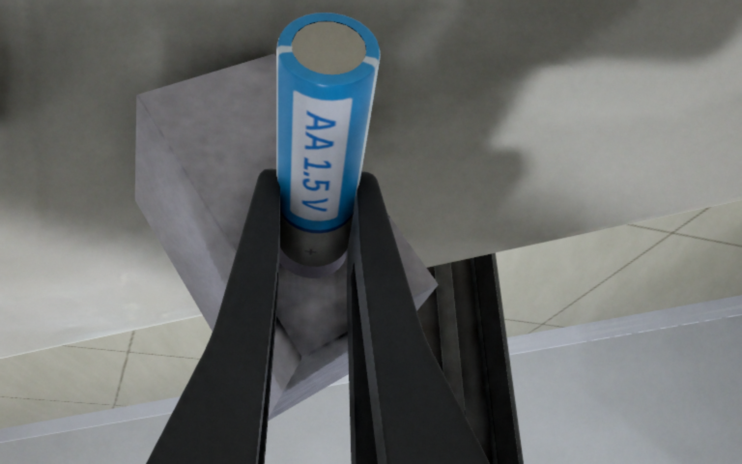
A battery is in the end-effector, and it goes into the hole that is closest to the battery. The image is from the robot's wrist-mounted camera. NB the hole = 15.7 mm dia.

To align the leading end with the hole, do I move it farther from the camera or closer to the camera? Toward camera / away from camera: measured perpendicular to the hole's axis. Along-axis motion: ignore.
Farther
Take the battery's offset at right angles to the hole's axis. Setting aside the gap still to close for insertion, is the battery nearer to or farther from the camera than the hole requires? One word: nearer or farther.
nearer
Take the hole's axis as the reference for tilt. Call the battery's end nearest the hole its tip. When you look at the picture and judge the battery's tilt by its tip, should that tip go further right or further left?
The tip should go further left.
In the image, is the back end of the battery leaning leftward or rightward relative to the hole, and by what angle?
Leftward, 10°
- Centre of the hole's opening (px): (309, 242)
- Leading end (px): (313, 239)
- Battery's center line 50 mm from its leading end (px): (328, 47)
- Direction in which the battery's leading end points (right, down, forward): [-0.11, 0.53, 0.84]
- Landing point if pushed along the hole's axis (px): (308, 251)
